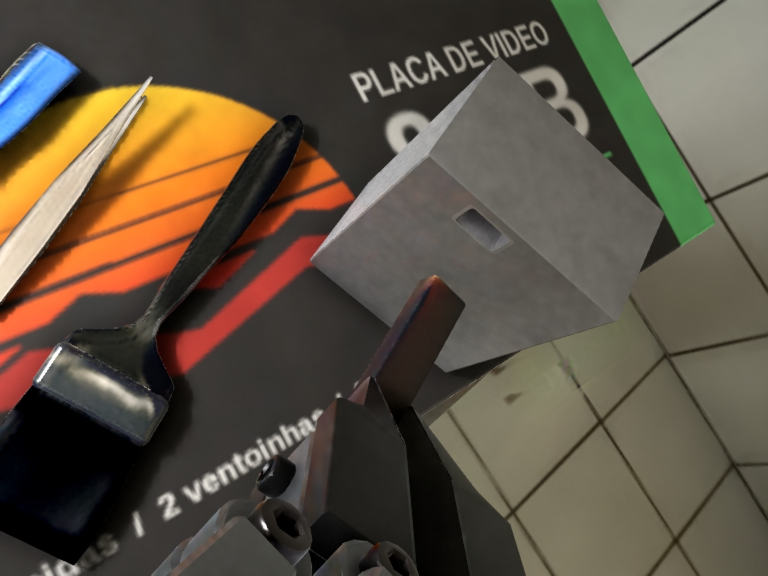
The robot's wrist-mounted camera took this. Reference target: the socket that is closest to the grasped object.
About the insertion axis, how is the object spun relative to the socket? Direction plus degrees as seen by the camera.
CW 9°
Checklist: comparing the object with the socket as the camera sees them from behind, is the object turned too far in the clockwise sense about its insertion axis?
Yes
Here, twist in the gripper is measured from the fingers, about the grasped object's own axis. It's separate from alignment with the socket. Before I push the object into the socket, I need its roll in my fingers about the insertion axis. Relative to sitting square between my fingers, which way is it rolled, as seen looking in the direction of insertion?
Clockwise
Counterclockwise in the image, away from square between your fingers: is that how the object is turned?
No
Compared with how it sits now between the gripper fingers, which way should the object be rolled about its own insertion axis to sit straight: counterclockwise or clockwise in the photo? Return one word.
counterclockwise
